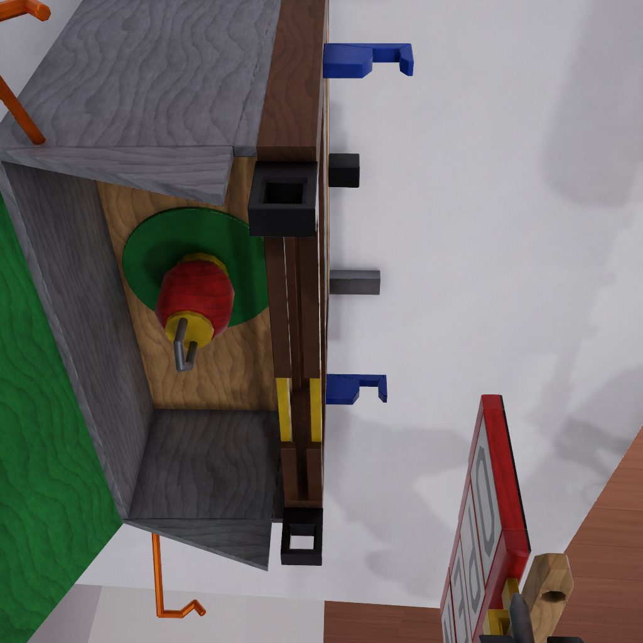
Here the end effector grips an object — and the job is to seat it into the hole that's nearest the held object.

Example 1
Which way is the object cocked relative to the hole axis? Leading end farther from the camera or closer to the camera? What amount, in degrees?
Closer, 3.9°
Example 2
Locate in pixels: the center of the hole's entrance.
(552, 596)
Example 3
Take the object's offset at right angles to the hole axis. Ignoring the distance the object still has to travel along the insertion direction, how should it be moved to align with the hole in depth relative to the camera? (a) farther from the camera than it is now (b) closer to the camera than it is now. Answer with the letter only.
a
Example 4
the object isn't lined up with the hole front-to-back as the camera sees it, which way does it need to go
back, away from the camera
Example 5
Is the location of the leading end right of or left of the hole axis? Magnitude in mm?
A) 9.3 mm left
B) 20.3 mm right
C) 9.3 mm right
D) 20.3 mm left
A
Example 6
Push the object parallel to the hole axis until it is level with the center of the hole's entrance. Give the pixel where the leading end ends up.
(515, 588)
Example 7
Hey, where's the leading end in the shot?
(516, 593)
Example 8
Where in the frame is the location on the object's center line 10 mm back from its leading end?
(522, 632)
